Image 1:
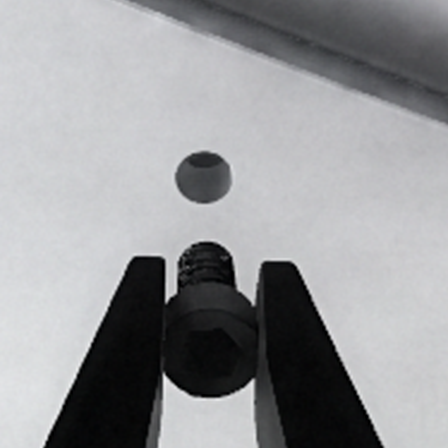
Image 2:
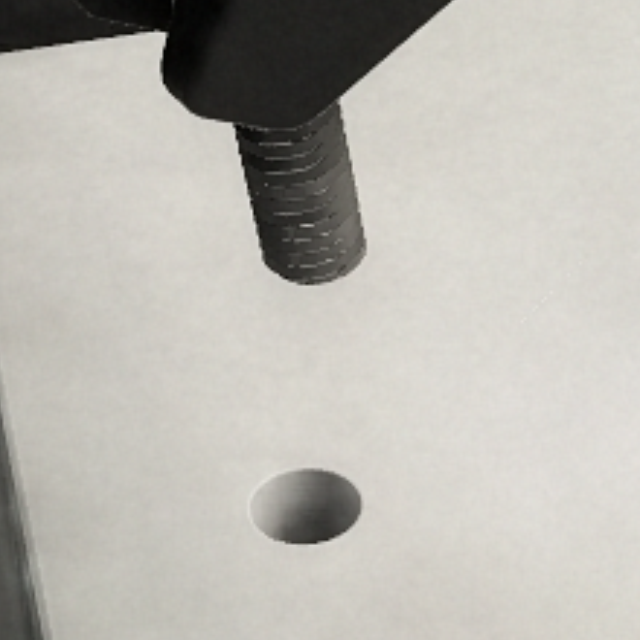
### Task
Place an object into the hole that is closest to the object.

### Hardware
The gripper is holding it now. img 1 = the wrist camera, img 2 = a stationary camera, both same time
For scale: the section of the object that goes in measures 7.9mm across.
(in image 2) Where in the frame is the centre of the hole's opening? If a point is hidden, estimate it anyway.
(305, 505)
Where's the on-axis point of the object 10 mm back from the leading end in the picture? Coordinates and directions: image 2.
(294, 150)
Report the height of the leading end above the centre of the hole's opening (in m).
0.025
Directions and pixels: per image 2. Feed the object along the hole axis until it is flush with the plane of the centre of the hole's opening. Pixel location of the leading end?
(328, 493)
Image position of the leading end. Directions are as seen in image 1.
(205, 265)
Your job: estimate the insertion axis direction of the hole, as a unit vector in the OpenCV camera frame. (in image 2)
[0.03, 0.75, 0.66]
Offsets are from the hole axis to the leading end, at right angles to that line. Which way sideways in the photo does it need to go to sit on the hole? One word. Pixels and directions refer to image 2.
left
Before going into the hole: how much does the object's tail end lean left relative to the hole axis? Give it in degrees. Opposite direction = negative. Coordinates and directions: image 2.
7
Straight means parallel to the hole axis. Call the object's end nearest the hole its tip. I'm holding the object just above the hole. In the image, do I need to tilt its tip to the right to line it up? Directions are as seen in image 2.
No
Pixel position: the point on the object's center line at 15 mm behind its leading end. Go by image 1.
(208, 309)
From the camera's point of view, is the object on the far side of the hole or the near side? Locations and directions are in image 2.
The far side
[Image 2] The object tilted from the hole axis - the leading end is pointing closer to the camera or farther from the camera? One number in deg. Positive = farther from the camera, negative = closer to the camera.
3
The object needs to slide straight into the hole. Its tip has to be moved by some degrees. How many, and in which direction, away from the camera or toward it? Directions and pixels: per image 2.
3 degrees, toward the camera.
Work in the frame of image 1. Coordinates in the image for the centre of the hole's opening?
(204, 178)
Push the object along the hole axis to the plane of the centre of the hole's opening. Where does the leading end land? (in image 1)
(204, 191)
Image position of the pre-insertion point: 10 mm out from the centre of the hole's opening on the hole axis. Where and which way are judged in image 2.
(299, 411)
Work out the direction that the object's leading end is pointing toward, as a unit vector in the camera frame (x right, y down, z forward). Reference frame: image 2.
[0.14, 0.70, 0.70]
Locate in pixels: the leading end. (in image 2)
(315, 253)
